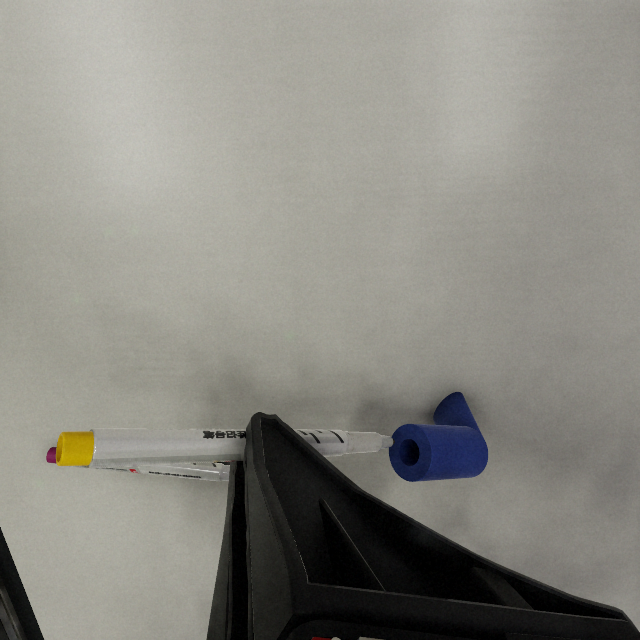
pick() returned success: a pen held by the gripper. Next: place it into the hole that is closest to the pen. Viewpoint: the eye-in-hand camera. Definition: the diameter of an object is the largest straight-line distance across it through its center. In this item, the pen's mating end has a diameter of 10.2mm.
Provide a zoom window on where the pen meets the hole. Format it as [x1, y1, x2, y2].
[330, 370, 460, 500]
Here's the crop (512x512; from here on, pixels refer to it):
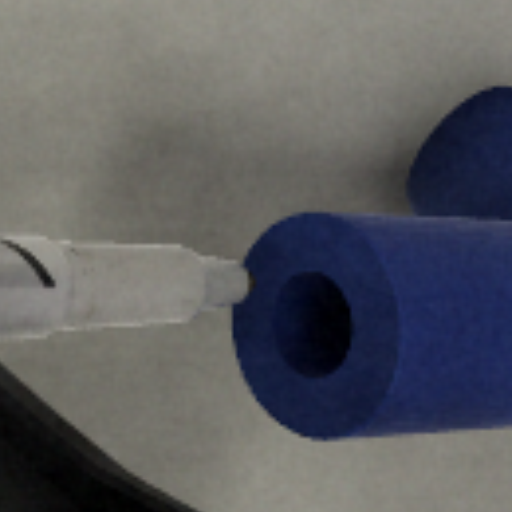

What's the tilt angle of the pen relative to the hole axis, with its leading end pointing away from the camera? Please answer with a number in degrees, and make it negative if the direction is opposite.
0

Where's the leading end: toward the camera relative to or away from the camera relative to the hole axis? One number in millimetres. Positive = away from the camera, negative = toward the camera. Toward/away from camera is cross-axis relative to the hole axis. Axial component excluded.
+6.5

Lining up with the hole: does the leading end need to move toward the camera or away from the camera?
toward
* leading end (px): [250, 281]
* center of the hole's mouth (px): [311, 324]
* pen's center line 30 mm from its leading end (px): [50, 286]
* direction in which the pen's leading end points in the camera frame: [0.78, 0.15, 0.61]
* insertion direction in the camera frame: [0.77, 0.17, 0.61]
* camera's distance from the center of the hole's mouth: 21.2 cm
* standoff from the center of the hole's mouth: 2.4 mm
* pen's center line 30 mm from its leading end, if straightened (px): [51, 279]
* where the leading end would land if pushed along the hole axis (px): [265, 282]
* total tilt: 1°
